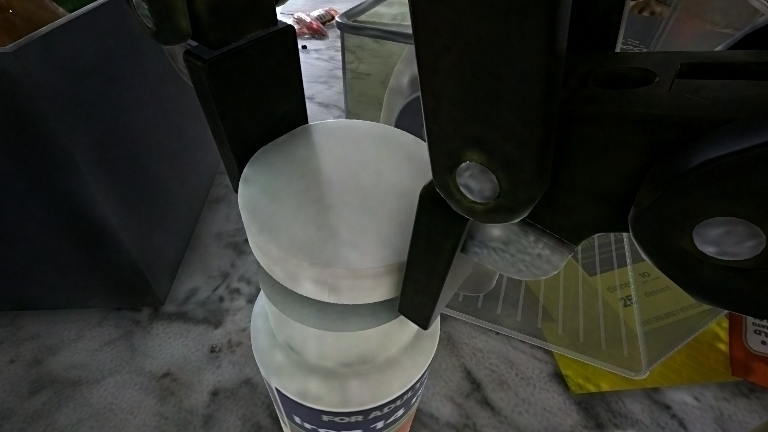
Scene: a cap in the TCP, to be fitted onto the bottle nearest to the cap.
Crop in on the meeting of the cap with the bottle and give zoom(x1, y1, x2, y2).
zoom(150, 82, 500, 432)
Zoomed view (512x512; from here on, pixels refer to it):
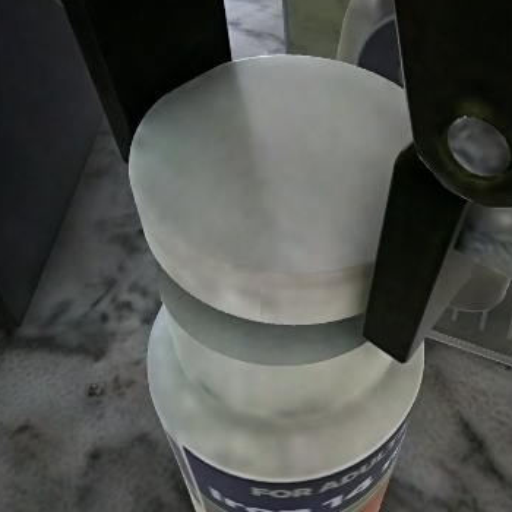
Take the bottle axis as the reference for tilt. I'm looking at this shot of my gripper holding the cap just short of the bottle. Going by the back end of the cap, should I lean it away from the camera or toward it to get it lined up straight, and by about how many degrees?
Away from the camera, 4°
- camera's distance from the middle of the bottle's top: 8.7 cm
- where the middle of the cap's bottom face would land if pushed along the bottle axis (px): [295, 225]
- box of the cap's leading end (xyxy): [141, 102, 439, 326]
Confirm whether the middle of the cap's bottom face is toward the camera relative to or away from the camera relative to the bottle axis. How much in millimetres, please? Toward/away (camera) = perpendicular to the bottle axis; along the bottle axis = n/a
away, 5.5 mm
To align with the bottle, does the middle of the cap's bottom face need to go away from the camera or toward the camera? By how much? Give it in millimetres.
toward, 5.5 mm
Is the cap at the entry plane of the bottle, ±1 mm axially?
no
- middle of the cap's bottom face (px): [295, 194]
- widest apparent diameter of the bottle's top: 258 px
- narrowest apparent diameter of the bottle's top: 197 px
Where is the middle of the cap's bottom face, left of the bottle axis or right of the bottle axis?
right
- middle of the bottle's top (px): [288, 250]
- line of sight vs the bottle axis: 41 degrees
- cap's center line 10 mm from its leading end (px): [298, 148]
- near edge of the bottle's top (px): [287, 367]
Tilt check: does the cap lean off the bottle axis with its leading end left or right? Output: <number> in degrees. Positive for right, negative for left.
-2
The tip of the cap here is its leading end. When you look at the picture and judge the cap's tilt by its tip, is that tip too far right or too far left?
The tip is too far left.
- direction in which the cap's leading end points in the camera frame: [-0.10, 0.67, 0.74]
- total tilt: 5 degrees
